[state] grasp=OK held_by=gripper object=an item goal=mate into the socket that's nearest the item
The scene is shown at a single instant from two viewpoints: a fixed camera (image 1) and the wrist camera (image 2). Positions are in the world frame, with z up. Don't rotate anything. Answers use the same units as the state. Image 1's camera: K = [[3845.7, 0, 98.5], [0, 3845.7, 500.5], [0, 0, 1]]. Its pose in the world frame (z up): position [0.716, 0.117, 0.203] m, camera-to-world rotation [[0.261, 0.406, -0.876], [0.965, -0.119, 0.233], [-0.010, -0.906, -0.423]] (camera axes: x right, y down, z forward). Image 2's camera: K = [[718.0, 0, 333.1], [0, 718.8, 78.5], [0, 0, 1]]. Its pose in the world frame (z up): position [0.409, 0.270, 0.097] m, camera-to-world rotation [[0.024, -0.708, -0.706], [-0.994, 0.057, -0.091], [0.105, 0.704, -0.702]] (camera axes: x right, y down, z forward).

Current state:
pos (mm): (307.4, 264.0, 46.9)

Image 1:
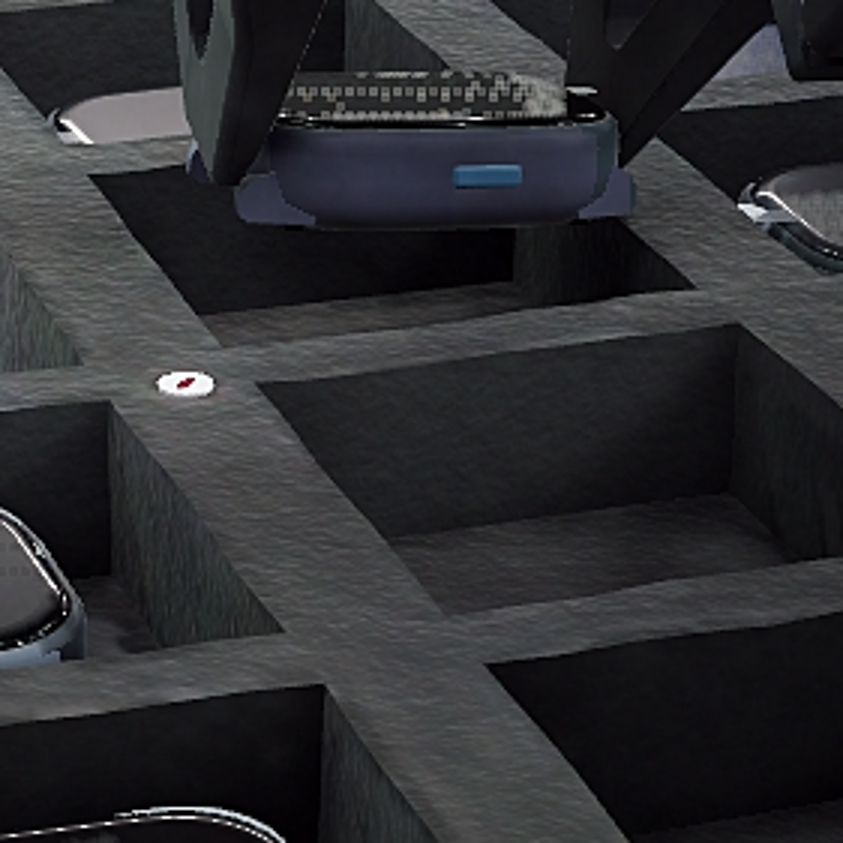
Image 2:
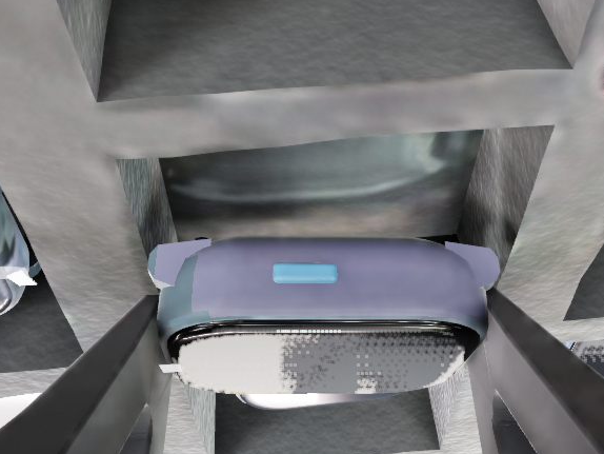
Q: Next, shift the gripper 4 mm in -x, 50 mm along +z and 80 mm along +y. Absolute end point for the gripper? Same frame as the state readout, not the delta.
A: (303.4, 344.0, 96.9)

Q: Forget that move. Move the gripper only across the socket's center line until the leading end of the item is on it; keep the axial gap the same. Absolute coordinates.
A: (306.0, 261.2, 46.9)
